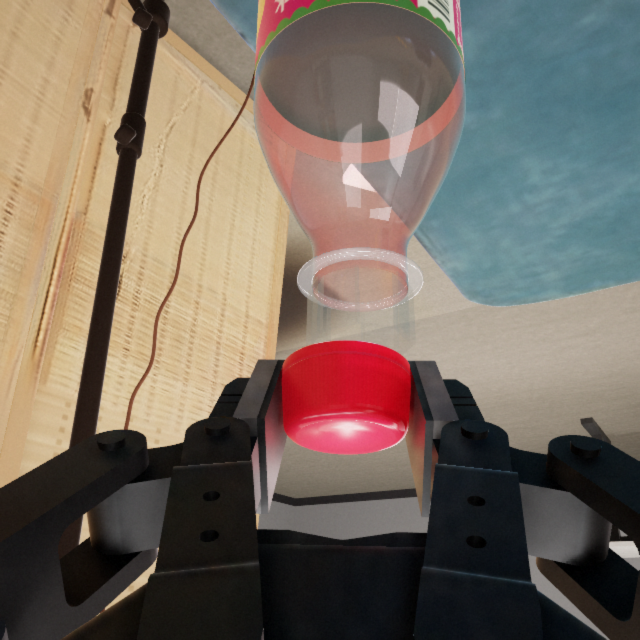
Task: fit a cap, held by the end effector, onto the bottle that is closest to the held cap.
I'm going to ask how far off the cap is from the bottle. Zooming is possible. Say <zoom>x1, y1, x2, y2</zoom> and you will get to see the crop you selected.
<zoom>240, 280, 450, 490</zoom>
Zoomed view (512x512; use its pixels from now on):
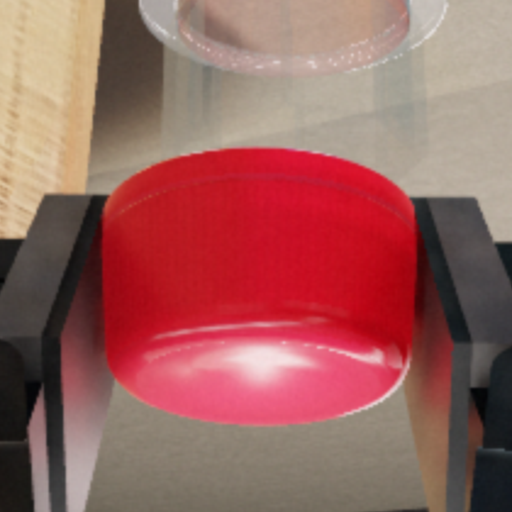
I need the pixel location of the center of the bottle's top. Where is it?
(293, 157)
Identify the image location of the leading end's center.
(258, 217)
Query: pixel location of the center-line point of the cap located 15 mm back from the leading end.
(257, 357)
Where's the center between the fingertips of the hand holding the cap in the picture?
(258, 304)
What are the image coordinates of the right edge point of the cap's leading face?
(415, 218)
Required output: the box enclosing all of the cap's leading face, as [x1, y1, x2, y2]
[103, 144, 415, 279]
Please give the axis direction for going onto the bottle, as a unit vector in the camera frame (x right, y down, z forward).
[0.02, -0.90, 0.43]
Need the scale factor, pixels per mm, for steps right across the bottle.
10.1
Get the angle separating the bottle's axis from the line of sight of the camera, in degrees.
67°
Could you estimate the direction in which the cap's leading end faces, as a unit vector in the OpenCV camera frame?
[0.03, -0.86, 0.50]
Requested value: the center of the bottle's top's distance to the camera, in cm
14.9 cm
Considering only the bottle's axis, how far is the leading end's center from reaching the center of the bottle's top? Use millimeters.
4 mm
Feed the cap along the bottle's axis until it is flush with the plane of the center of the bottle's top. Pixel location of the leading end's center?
(258, 183)
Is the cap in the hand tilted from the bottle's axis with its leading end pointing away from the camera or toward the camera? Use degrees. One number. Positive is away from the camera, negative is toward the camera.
5
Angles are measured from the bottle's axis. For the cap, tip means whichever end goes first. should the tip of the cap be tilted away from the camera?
no
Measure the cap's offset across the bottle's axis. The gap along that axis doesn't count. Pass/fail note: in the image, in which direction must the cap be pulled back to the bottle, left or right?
Right
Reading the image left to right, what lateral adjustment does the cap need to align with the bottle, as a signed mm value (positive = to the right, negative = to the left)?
+4 mm
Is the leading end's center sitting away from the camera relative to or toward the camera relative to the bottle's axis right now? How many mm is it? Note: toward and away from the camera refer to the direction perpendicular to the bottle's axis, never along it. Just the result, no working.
Away, 7 mm
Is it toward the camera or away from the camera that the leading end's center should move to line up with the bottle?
Toward
